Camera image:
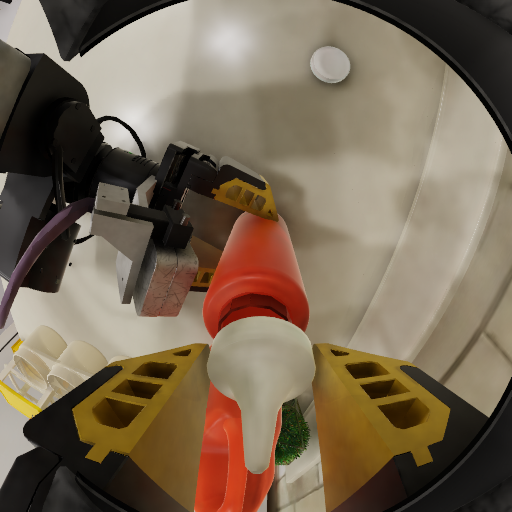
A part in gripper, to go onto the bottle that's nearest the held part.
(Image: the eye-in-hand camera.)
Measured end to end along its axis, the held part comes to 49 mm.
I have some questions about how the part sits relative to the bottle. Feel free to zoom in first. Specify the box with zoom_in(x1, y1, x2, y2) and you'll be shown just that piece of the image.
zoom_in(120, 180, 420, 480)
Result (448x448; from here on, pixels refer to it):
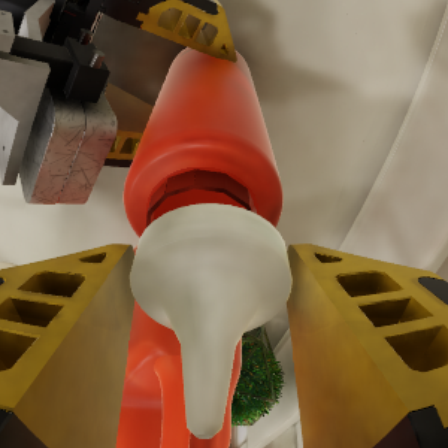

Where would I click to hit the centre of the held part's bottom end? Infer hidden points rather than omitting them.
(211, 260)

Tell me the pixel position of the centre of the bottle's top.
(201, 232)

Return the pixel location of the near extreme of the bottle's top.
(202, 185)

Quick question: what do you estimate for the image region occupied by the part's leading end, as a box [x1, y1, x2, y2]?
[137, 200, 286, 306]

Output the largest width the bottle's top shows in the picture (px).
113 px

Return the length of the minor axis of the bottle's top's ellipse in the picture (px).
84 px

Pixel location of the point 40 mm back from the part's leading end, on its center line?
(205, 394)

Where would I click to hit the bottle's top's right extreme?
(258, 233)

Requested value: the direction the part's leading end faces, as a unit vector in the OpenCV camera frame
[0.04, -0.38, 0.92]

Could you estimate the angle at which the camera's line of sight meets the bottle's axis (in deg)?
41 degrees

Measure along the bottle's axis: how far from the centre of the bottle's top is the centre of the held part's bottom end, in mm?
15 mm

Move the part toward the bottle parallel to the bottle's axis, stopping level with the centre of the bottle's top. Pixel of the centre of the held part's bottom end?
(212, 226)

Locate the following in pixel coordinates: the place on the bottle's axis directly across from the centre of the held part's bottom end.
(199, 266)

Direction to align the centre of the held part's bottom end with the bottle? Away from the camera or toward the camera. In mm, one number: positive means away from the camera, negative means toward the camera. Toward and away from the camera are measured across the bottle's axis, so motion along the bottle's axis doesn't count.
3

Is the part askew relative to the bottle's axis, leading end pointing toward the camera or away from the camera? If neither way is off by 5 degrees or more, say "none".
none

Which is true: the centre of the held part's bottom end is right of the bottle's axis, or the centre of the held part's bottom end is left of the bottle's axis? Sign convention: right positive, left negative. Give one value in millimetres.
3

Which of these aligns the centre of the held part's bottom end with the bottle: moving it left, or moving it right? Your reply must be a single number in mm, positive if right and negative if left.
-3

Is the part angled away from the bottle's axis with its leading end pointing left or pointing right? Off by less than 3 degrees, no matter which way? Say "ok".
ok
